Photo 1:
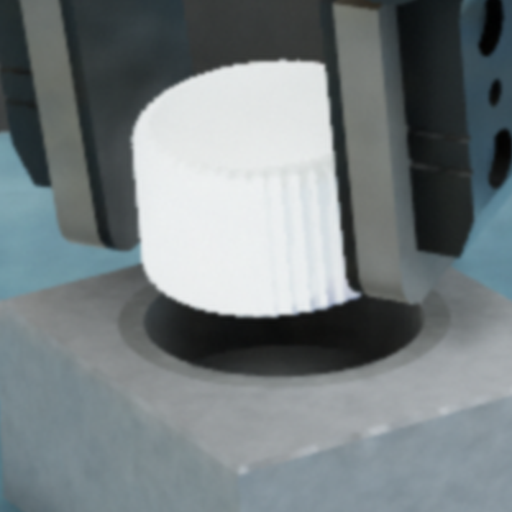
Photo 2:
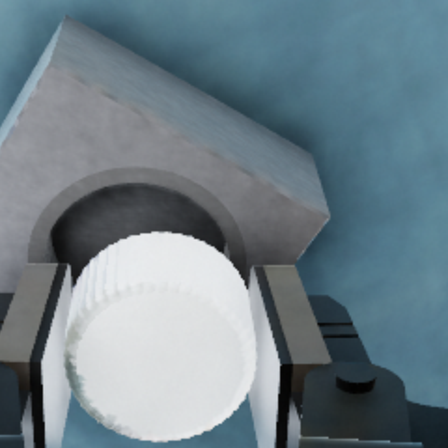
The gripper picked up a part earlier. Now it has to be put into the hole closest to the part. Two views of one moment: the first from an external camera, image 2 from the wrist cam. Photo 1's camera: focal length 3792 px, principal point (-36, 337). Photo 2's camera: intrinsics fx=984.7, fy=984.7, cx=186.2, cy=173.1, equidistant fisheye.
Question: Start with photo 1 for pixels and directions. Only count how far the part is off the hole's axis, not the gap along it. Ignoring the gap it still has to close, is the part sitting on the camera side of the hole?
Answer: No
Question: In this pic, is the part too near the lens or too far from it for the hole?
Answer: Too far
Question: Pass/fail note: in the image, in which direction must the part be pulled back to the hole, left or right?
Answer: Right
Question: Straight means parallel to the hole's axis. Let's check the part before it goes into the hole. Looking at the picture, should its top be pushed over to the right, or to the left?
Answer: Right
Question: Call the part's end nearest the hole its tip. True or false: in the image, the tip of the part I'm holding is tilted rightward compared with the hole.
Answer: True
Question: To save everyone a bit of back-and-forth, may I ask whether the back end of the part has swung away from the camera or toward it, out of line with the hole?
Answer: Toward
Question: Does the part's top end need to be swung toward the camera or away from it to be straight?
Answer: The top end needs to be swung away from the camera.
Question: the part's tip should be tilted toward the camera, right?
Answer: yes
